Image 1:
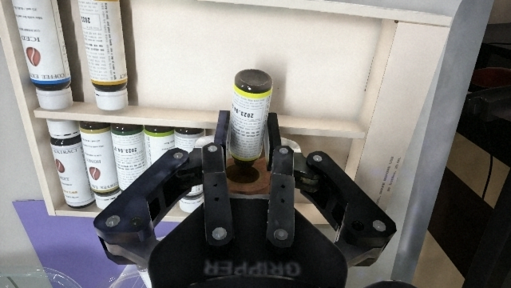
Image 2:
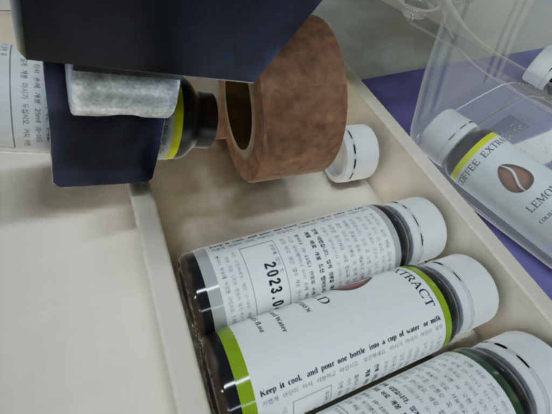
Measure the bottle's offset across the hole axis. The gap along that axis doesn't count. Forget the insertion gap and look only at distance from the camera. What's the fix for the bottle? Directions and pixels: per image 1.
Move it toward the camera.
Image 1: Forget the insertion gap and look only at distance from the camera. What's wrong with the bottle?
Too far from the camera.
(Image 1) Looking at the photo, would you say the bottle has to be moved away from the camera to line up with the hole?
No
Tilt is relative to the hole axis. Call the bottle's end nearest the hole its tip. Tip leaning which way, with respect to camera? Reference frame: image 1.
Away from the camera.
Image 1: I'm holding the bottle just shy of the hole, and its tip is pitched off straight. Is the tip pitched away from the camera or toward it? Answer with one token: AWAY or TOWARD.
AWAY
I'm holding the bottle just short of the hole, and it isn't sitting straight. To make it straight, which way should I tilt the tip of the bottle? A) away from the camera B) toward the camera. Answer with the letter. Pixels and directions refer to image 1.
B
